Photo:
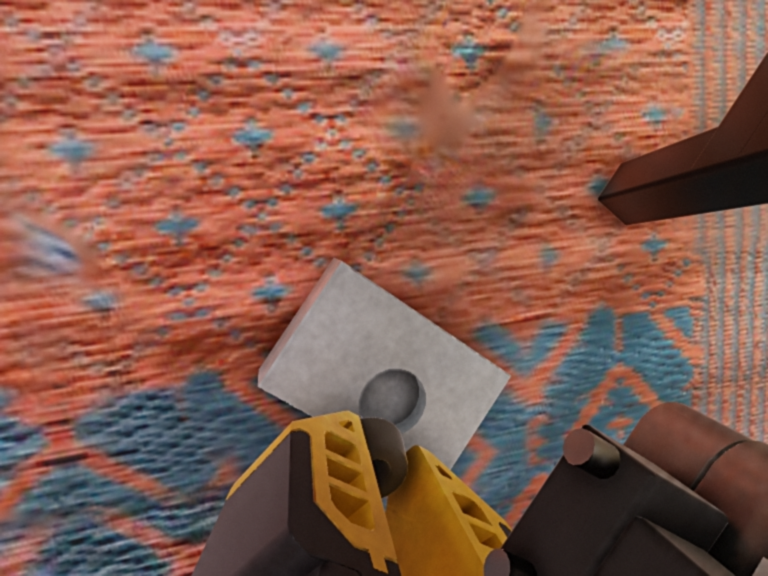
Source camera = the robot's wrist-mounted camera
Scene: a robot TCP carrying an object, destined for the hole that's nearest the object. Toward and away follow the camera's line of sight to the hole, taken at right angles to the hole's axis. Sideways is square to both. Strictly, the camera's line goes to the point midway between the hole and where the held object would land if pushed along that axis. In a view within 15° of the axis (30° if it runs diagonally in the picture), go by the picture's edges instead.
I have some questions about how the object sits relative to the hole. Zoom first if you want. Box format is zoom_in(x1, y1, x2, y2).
zoom_in(240, 310, 460, 530)
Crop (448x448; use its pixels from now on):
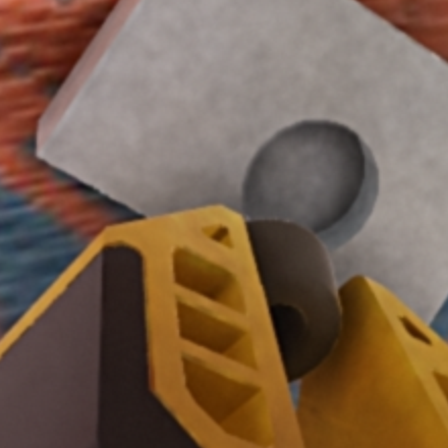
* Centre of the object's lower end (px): (257, 276)
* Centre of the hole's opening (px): (311, 188)
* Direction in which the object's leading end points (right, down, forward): [-0.21, -0.38, 0.90]

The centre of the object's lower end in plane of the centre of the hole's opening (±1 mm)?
No
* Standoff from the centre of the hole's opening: 12 mm
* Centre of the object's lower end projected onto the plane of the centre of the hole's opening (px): (244, 247)

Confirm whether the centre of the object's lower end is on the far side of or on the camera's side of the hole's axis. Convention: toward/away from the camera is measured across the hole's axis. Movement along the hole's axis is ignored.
Far side

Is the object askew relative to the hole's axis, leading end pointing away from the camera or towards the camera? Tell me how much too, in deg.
13° towards

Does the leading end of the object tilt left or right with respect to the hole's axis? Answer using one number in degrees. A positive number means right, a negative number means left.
9

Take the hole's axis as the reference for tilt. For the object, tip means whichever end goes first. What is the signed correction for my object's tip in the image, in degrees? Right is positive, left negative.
-9°
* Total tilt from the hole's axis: 15°
